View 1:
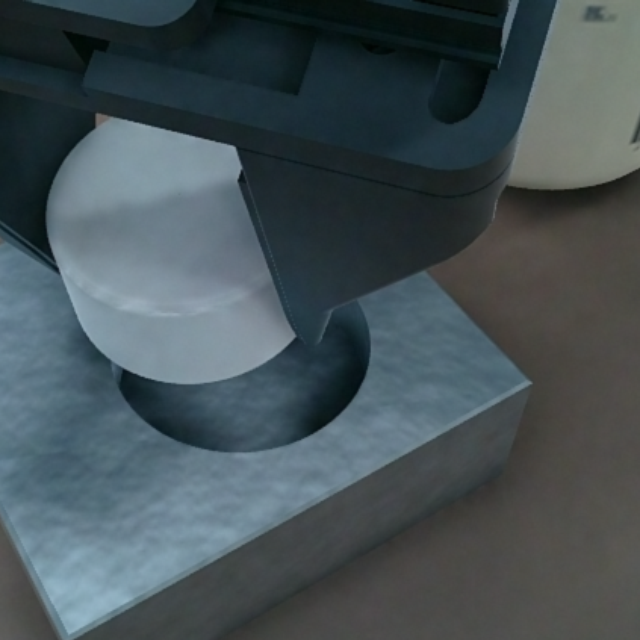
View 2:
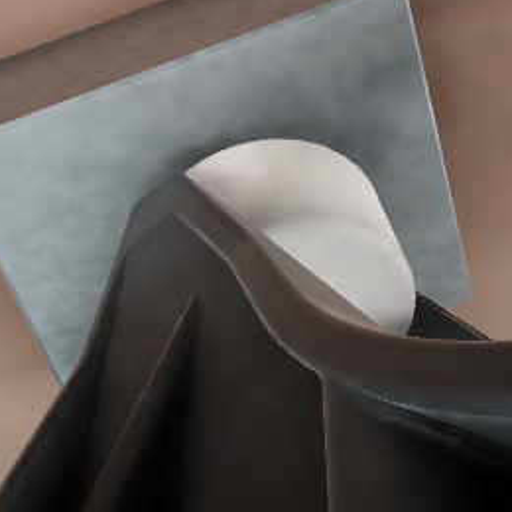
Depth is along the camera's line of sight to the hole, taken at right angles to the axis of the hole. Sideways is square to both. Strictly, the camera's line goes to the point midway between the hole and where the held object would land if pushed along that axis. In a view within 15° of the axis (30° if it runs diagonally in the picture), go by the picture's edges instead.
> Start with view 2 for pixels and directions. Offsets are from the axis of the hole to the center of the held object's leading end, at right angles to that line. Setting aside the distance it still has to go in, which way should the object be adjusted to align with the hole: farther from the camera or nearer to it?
Farther
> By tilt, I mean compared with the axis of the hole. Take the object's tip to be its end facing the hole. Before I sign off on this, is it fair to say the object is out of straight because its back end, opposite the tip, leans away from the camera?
Yes
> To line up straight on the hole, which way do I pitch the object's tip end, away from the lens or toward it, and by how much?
Away from the lens, 4°
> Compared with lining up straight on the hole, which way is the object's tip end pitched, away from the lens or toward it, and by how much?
Toward the lens, 4°
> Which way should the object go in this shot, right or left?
It should go right.
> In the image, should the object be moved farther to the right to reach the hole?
Yes
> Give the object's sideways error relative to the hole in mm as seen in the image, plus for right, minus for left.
-1 mm
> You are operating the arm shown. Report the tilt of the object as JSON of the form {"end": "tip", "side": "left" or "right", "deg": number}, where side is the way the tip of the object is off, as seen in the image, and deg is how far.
{"end": "tip", "side": "right", "deg": 7}
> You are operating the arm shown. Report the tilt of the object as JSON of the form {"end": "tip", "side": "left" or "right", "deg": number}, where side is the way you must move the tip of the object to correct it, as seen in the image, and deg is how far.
{"end": "tip", "side": "left", "deg": 7}
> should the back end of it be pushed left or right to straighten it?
right
